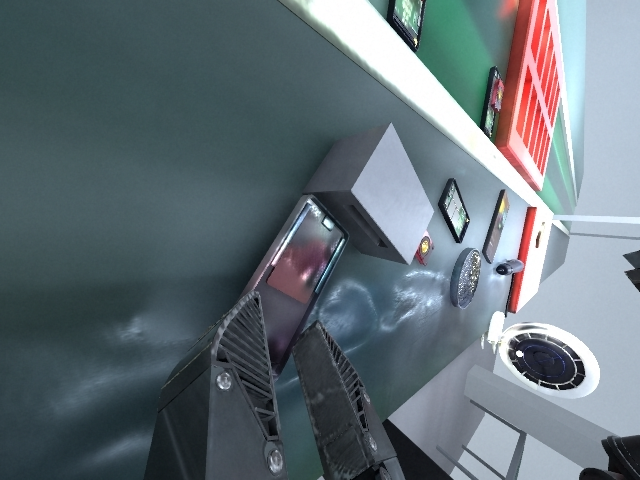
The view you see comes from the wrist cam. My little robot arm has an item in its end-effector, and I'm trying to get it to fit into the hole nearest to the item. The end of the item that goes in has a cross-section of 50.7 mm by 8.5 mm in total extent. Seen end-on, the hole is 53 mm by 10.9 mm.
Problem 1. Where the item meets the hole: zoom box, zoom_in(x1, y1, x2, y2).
zoom_in(170, 140, 430, 400)
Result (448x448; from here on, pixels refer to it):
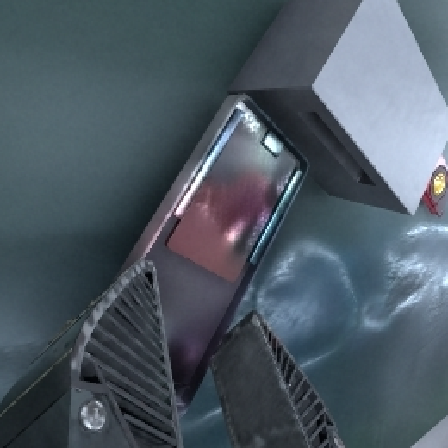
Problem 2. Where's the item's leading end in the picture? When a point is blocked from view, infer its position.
(274, 129)
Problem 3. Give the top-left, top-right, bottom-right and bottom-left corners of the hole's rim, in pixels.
(294, 111), (315, 111), (376, 186), (356, 182)
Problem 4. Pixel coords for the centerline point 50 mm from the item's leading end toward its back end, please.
(213, 237)
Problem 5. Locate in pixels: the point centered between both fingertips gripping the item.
(182, 302)
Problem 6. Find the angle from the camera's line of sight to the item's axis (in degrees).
67.2°
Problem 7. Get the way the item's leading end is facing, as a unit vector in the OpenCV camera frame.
[0.47, -0.84, 0.27]
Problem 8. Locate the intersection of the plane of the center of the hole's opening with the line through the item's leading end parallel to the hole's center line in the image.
(282, 117)
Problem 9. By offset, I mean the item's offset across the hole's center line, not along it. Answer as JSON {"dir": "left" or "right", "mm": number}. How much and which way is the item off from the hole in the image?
{"dir": "left", "mm": 27.6}
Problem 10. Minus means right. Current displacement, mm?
27.6 mm
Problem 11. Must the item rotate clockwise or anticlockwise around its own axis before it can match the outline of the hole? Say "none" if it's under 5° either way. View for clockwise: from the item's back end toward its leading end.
none
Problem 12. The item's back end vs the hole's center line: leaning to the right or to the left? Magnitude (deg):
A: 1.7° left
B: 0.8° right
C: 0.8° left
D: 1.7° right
D
